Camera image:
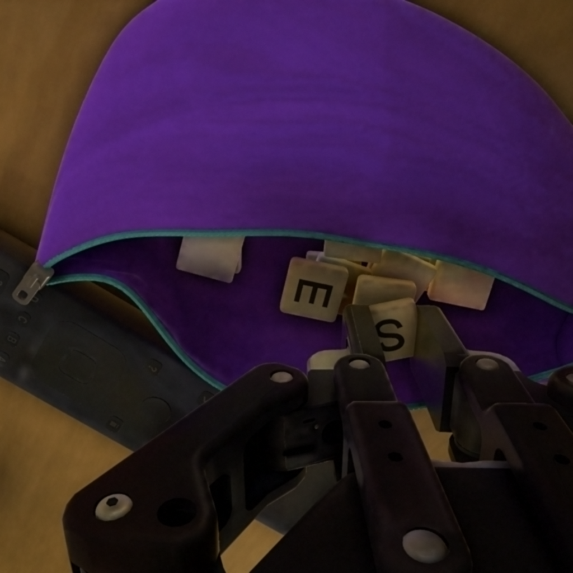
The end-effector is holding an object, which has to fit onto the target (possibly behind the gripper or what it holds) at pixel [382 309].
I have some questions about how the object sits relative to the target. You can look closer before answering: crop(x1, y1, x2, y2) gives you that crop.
crop(310, 250, 430, 370)
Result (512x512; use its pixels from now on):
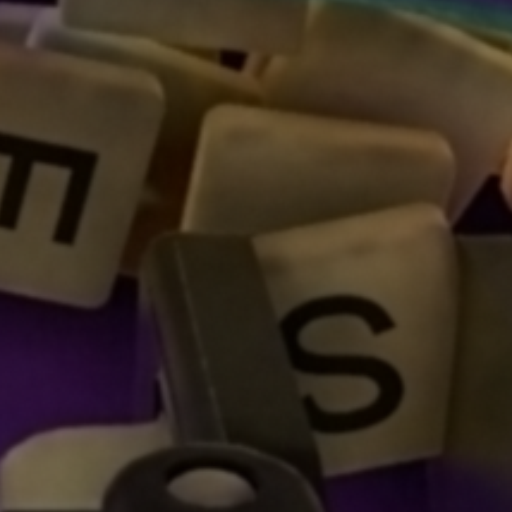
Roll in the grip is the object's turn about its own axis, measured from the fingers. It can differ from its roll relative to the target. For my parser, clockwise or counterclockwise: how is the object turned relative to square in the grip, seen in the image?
counterclockwise
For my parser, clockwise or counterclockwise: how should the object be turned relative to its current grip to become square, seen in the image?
clockwise
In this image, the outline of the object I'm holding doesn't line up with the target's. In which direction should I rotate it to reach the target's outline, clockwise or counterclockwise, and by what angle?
Clockwise, 21°.
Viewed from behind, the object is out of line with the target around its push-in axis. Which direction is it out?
Counterclockwise
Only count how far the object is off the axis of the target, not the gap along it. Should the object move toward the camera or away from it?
toward
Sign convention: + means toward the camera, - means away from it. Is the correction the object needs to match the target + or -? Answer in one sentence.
The correction is +.
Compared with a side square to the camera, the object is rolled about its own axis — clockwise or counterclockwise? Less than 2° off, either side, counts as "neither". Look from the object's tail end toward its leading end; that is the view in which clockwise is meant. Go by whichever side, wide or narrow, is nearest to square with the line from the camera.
Clockwise
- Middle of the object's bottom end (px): x=330, y=334
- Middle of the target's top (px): x=311, y=253
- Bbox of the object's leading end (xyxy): [181, 195, 475, 466]
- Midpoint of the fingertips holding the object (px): x=332, y=357
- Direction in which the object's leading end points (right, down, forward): [0.01, -0.40, 0.91]
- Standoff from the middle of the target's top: 6.8 mm
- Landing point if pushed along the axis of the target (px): x=318, y=290
